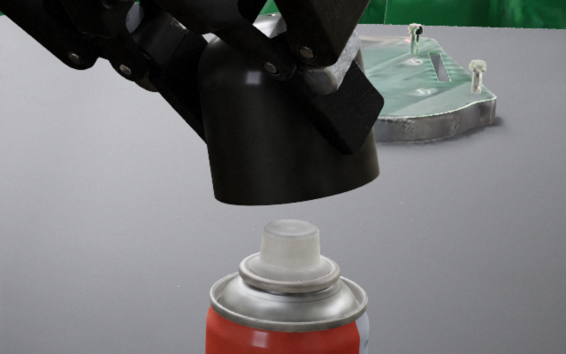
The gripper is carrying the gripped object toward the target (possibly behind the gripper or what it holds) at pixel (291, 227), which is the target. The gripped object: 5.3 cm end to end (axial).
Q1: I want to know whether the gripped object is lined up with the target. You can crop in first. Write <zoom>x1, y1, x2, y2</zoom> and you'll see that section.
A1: <zoom>90, 60, 340, 310</zoom>
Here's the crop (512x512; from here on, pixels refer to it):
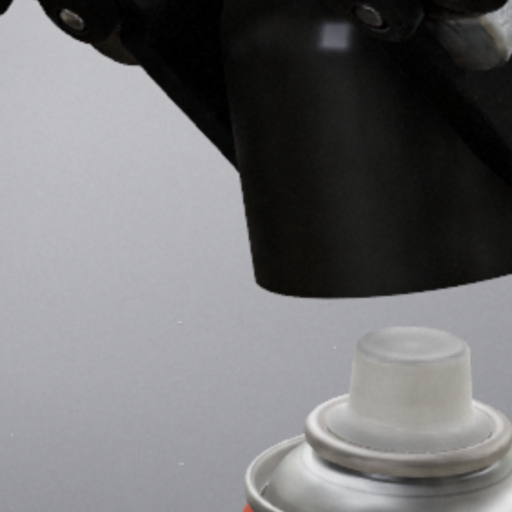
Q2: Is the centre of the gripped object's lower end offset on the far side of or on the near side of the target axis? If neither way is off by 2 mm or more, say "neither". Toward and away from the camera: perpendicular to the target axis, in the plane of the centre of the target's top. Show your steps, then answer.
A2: Bottom at (424, 254), target at (412, 342)
Gap along the axis ≈ 14.6 mm
Pushed straight on, it lands at (421, 345)
Its miss has a component of 2.1 px to the near side
Scale that way ≈ 2.1 px/mm
Offset = 2.1 / 2.1 = 1.0 mm
=> neither
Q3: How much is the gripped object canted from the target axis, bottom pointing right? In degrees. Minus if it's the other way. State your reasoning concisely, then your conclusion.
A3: Bottom at (424, 254)
20 mm back along its center line: (405, 125)
If it were straight, that would be at (429, 126)
The difference has a component of 24.1 px left
At about 6.66 px/mm, that's 24.1 / 6.66 = 3.6 mm
Its top leans asin(3.6 / 20) = 10° that way, so its bottom points right
=> +10
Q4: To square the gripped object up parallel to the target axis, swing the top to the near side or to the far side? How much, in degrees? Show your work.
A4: If it were straight, the gripped object would be seen about 73° from end-on
It's seen about 78° from end-on
Its top leans 78 - 73 = 5° to the far side, so its bottom points to the near side
=> near side, 5°
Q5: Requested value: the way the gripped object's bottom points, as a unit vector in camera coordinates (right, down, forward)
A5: [0.15, 0.97, 0.20]
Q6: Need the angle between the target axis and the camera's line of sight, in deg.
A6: 71°
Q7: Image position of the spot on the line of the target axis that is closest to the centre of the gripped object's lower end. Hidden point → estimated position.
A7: (416, 251)
